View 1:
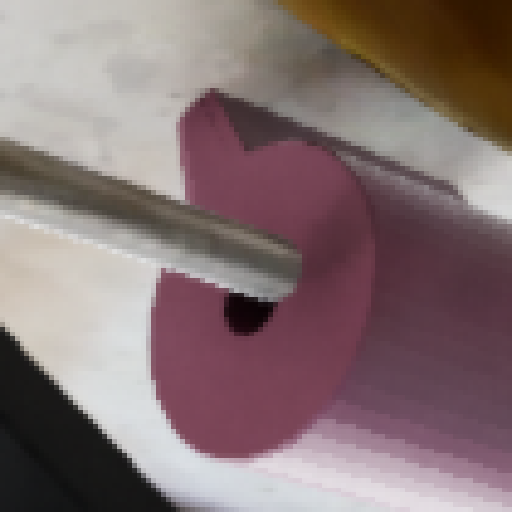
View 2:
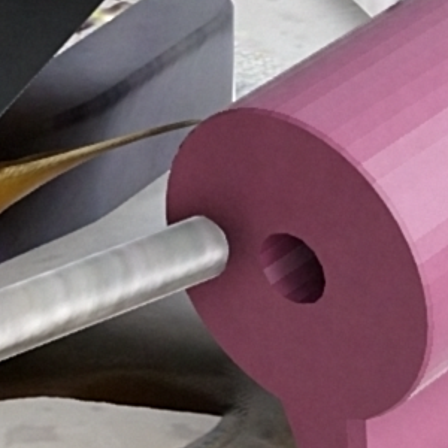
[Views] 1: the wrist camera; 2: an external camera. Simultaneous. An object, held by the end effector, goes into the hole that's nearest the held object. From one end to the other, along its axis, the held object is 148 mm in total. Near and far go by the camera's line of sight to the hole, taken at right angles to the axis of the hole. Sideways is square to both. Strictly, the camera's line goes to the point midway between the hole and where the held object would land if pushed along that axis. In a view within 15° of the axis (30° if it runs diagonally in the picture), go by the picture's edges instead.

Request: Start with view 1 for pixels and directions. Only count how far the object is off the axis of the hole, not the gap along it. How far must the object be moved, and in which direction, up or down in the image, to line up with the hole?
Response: 4.2 mm down

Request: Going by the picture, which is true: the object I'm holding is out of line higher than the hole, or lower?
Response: higher

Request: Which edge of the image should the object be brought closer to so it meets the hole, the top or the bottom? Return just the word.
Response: bottom

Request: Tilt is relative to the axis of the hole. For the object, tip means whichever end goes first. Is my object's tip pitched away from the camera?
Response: Yes.

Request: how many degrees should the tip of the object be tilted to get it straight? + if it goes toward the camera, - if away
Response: +11°

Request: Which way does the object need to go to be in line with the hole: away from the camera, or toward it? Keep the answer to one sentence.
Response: It needs to go away from the camera.

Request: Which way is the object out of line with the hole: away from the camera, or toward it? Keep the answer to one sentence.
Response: It is out of line toward the camera.

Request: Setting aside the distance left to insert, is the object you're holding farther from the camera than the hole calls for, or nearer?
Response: Nearer
